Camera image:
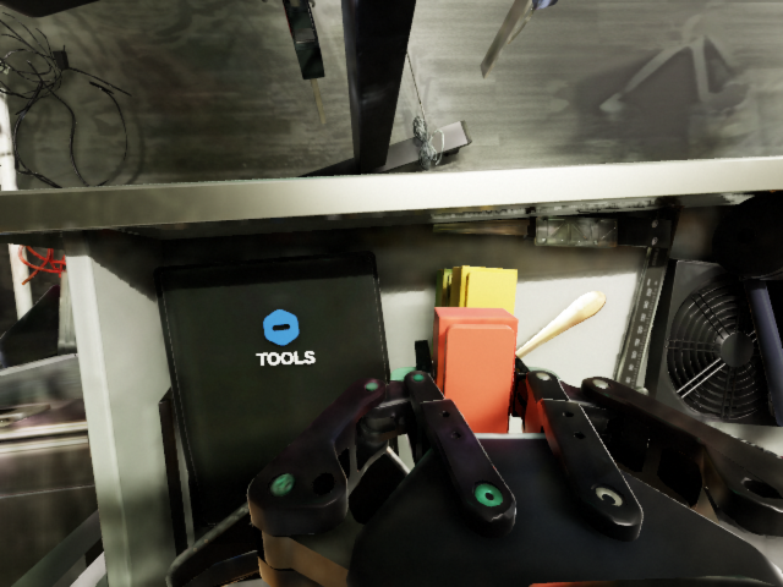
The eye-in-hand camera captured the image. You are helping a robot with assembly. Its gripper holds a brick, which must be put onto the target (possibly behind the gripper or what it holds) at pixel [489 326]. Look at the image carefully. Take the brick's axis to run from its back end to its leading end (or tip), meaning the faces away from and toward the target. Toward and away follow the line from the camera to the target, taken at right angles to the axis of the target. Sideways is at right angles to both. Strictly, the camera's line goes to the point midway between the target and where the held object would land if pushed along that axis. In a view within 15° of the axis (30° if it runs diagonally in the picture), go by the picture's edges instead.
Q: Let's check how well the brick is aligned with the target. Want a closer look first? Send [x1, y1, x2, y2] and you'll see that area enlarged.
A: [320, 220, 630, 530]
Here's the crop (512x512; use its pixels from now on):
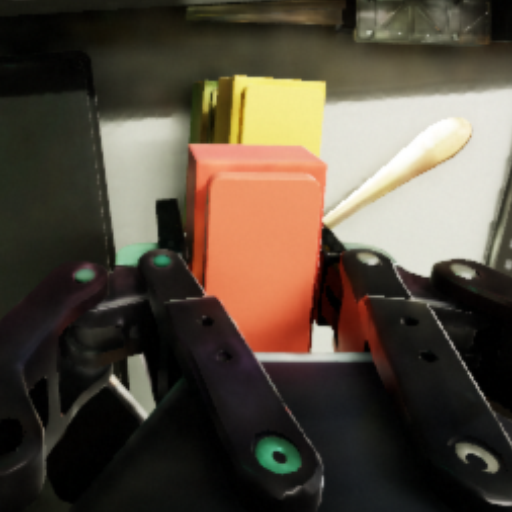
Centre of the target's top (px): (279, 175)
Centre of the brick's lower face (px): (239, 249)
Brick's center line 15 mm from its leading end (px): (250, 274)
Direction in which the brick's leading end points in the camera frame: [0.04, -0.19, 0.98]
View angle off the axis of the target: 24.2°
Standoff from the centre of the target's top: 16.8 mm
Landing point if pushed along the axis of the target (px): (222, 234)
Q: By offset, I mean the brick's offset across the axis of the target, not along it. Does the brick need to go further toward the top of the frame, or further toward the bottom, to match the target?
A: Further toward the top
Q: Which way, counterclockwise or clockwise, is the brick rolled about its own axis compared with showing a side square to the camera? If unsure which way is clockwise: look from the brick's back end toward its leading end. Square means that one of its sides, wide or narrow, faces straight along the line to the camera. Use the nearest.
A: Clockwise
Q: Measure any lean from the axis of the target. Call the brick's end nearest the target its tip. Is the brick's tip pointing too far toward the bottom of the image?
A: No
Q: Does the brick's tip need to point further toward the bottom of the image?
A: Yes
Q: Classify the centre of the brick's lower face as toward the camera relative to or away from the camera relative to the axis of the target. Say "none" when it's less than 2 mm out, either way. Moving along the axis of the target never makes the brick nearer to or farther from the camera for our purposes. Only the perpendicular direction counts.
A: Toward
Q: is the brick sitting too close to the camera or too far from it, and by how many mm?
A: too close to the camera, 6.4 mm
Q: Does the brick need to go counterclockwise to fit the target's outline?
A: No
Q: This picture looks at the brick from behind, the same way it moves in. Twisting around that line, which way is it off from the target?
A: Counterclockwise.
